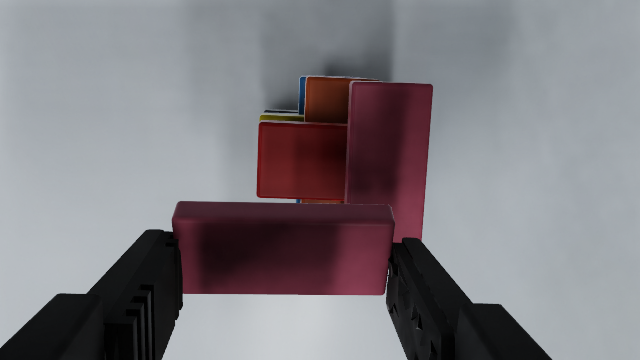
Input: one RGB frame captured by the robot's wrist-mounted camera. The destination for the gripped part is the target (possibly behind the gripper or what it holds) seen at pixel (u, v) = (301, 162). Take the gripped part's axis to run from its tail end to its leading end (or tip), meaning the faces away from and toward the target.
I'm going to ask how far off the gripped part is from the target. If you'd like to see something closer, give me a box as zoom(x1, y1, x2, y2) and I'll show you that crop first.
zoom(130, 40, 450, 360)
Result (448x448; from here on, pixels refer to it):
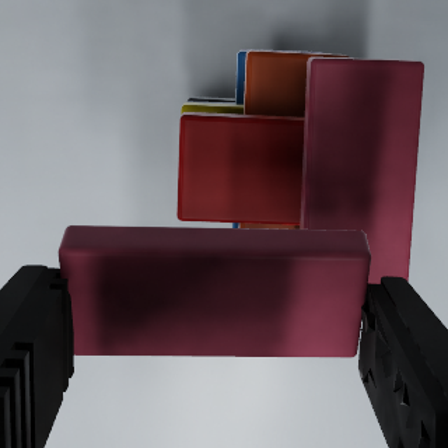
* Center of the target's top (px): [240, 171]
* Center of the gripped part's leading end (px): [216, 279]
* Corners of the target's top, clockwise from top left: [178, 113], [307, 120], [300, 227], [174, 222]
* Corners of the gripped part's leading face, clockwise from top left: [65, 222], [366, 227], [351, 330], [76, 327]
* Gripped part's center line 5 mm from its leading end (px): [215, 300]
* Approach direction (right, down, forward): [-0.07, -0.22, 0.97]
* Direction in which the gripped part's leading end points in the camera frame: [-0.04, -0.53, 0.85]
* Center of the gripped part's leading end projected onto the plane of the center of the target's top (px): [215, 232]
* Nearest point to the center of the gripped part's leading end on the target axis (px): [247, 205]

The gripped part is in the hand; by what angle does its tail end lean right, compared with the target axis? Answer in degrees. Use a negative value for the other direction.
-1.5

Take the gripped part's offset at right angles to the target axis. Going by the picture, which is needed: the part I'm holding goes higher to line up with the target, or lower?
higher

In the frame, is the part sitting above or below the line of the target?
Below

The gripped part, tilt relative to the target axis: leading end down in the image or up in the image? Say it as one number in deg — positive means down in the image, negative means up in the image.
-19.4

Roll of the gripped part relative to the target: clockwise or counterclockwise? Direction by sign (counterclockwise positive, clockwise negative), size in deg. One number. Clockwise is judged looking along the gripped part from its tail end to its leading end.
1.6

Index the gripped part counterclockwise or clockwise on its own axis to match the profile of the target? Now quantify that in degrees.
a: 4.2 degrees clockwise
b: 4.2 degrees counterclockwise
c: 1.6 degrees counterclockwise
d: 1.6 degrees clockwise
d

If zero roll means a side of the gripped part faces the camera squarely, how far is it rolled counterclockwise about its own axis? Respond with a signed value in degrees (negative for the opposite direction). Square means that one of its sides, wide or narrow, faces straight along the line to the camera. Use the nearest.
0.4
